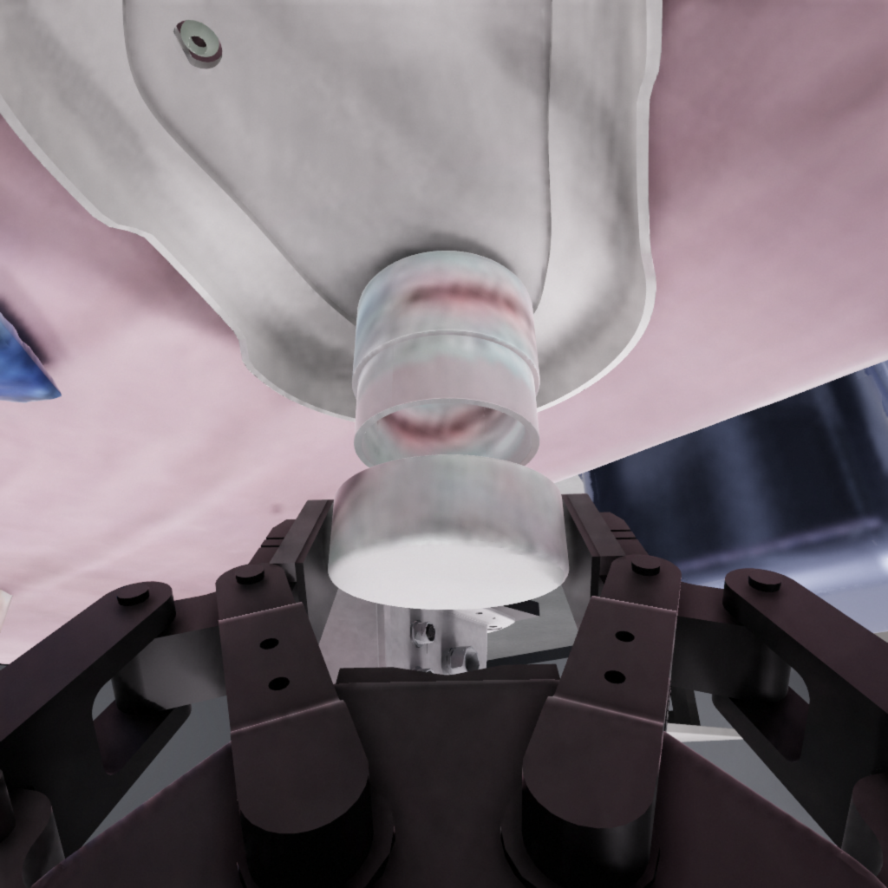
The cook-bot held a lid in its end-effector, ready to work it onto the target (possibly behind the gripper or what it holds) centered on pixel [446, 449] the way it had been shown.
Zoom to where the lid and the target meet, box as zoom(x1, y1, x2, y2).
zoom(250, 340, 630, 720)
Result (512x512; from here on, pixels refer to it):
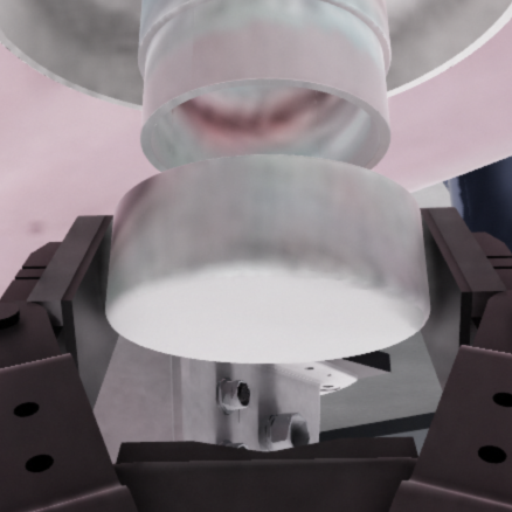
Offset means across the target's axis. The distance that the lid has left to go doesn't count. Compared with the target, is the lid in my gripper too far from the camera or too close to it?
It's too far from the camera.
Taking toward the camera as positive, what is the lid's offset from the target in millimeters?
-7.4 mm
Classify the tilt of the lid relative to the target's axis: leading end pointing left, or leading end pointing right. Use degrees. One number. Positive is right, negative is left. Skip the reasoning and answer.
0
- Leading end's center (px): [267, 223]
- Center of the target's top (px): [265, 147]
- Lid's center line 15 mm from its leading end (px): [267, 303]
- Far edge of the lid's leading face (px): [267, 275]
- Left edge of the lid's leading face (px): [115, 225]
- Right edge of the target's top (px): [391, 145]
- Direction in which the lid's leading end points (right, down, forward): [0.00, -0.88, 0.48]
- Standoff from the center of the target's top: 12.0 mm
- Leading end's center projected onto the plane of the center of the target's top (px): [266, 165]
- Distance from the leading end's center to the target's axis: 7.4 mm
